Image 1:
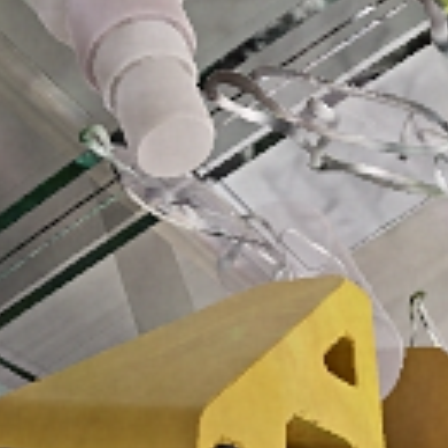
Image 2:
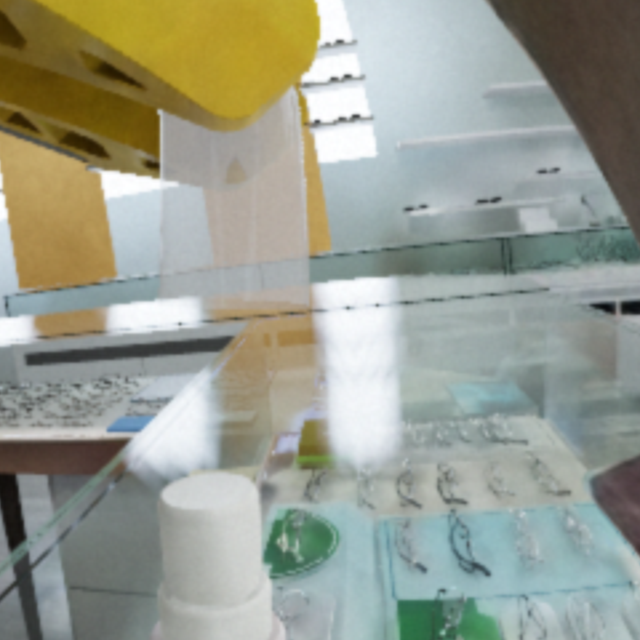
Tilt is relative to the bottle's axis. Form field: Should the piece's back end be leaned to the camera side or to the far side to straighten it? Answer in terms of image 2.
The back end should be leaned 9.6° to the camera side.
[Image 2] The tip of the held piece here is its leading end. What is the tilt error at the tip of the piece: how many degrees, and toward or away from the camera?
9.6° toward the camera
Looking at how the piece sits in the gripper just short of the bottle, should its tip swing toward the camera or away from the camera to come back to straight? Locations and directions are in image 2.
Its tip should swing 9.6° away from the camera.
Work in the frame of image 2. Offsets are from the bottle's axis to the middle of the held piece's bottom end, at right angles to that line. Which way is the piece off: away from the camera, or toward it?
toward
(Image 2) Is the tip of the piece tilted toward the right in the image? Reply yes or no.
no
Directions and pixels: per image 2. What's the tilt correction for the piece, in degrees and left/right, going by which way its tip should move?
8.3° right
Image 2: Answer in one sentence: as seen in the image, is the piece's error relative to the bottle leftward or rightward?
Its error is rightward.
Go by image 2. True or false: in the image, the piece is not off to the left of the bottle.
True
